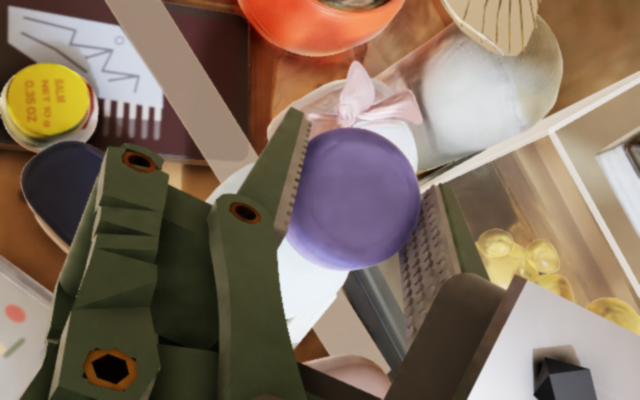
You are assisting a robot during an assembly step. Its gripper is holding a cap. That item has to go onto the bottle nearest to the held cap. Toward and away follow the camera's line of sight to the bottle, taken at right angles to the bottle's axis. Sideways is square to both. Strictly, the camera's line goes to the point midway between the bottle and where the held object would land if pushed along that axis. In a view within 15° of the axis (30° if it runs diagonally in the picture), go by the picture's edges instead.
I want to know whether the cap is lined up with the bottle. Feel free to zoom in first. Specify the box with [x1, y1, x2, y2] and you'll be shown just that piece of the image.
[170, 110, 440, 380]
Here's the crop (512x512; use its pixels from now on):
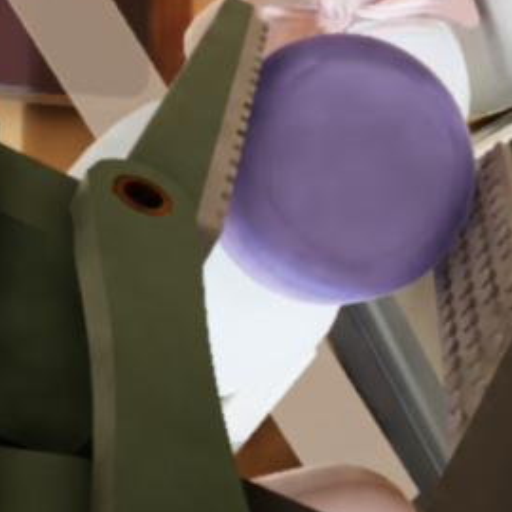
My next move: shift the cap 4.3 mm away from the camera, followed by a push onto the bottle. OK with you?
No. Swing the cap's back end 6.8 degrees away from the camera, pivoting on its leading end. Then make that move, and push it straight on.
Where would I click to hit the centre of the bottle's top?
[283, 198]
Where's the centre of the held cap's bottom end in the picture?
[324, 177]
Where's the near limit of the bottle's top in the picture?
[199, 246]
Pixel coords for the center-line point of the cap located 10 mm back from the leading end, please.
[342, 166]
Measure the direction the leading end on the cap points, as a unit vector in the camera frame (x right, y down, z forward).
[-0.25, 0.17, 0.95]
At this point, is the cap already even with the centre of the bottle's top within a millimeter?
no
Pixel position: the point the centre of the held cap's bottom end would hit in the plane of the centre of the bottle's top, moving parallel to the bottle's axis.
[265, 210]
